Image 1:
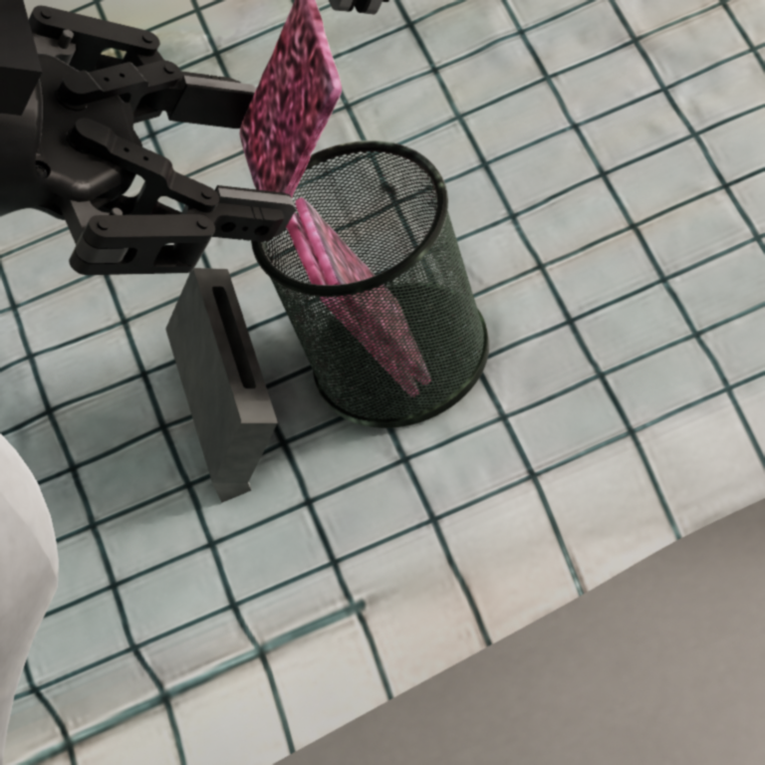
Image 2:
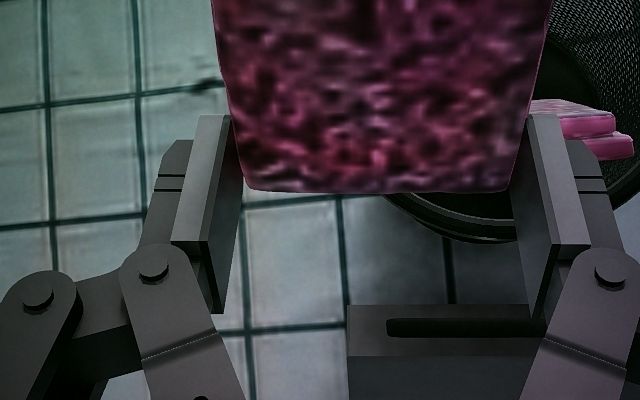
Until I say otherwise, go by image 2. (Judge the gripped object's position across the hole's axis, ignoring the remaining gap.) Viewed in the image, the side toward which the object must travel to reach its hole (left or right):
Right
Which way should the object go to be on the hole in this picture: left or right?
right
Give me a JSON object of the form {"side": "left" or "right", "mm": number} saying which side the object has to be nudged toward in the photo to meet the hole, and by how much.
{"side": "right", "mm": 32.9}
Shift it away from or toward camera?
Away
